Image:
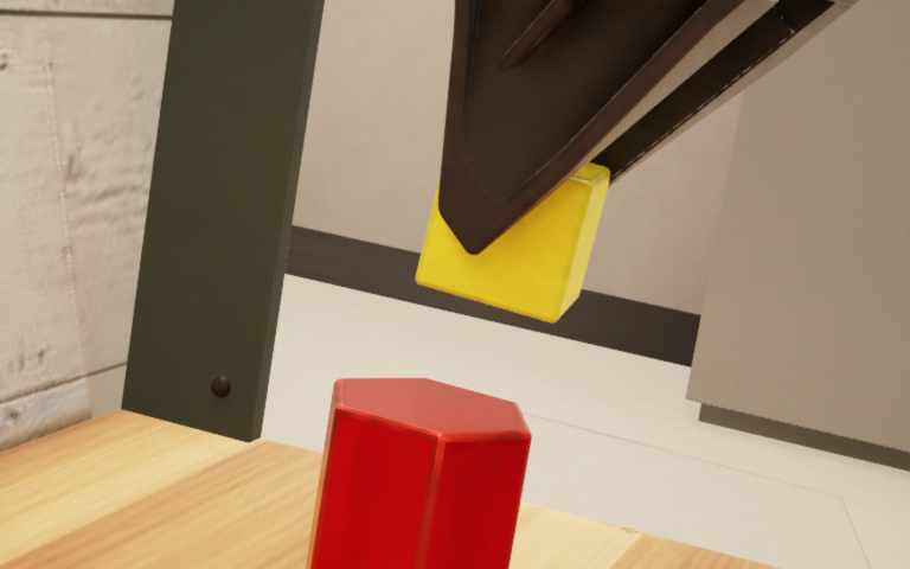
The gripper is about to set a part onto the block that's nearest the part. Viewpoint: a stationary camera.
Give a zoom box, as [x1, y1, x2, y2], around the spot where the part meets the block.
[200, 49, 720, 569]
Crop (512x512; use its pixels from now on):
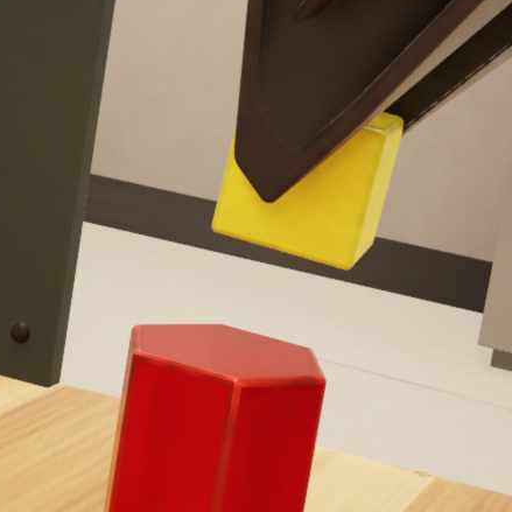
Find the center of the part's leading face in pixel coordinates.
(293, 239)
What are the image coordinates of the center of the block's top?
(227, 349)
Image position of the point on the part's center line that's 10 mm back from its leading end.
(304, 193)
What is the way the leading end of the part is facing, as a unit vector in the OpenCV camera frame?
[-0.24, 0.95, 0.21]
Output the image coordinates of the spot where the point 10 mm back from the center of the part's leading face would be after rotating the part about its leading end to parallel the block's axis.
(301, 192)
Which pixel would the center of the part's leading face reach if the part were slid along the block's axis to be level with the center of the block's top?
(278, 328)
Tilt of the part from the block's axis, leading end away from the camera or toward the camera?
Away
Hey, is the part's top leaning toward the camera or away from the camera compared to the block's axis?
Toward
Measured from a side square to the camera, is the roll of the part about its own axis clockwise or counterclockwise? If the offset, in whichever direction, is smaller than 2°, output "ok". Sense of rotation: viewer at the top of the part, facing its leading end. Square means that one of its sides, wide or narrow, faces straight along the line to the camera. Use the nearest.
Clockwise
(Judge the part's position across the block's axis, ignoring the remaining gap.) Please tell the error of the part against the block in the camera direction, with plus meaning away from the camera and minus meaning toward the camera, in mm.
+24.5 mm
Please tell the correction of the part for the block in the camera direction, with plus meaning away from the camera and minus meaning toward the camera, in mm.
-24.5 mm
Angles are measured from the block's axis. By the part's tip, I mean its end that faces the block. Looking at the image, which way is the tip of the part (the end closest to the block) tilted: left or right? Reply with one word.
left
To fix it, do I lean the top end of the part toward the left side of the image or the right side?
Left side
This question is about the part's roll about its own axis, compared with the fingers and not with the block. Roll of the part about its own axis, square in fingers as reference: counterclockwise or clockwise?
Counterclockwise
